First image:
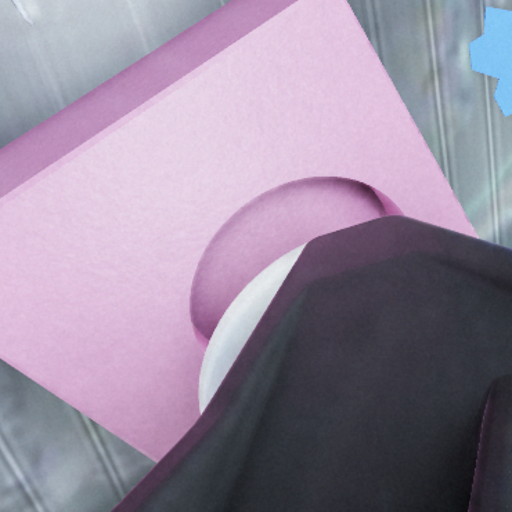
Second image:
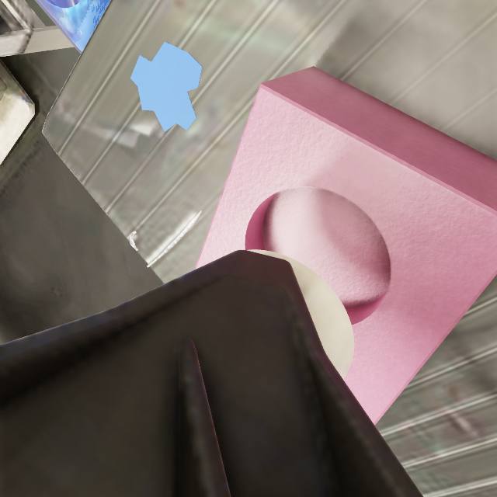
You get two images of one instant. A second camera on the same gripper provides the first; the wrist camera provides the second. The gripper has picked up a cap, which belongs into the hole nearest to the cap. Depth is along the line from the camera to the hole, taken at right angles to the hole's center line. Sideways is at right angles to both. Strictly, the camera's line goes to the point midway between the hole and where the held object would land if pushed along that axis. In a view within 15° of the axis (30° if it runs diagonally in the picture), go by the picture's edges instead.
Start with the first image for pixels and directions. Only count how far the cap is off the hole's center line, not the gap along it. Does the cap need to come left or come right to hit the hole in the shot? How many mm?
Right, 2.5 mm
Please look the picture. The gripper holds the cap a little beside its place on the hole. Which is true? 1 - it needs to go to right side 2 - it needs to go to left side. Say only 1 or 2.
1
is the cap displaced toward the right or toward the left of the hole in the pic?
toward the left
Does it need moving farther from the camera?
Yes.
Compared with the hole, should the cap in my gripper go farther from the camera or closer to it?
It should go farther from the camera.
